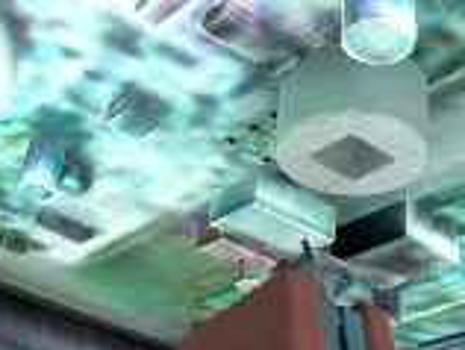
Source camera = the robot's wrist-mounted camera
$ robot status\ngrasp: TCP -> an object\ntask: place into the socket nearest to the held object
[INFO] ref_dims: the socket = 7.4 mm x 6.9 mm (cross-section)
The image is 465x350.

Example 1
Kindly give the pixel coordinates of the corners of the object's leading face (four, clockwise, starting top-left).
[277, 263], [305, 237], [345, 255], [316, 280]

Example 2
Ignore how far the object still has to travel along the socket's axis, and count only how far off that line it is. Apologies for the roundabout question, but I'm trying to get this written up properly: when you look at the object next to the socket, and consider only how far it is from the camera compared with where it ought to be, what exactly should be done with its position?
Move it closer to the camera

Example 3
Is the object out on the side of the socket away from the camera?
Yes

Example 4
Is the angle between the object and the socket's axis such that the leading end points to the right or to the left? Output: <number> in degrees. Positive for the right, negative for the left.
-12.3

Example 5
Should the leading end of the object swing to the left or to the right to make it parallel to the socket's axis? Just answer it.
right

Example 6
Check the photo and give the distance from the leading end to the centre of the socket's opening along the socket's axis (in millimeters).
6

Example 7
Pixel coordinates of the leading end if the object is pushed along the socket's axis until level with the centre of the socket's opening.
[313, 216]

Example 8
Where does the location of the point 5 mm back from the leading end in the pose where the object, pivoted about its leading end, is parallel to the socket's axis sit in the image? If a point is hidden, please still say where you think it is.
[309, 297]

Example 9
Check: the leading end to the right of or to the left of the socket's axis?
left

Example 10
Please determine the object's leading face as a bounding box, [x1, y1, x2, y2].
[277, 237, 345, 280]

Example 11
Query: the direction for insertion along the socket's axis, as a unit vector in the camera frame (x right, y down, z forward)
[0.02, -0.84, 0.54]

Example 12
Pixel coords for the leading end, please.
[311, 259]

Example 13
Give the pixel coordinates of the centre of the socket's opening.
[352, 158]

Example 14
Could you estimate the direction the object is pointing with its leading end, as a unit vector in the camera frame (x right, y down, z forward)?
[-0.20, -0.65, 0.73]

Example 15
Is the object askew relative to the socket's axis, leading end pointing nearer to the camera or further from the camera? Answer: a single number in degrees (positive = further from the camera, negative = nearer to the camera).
+16.1

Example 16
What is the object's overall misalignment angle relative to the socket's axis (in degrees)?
20.2
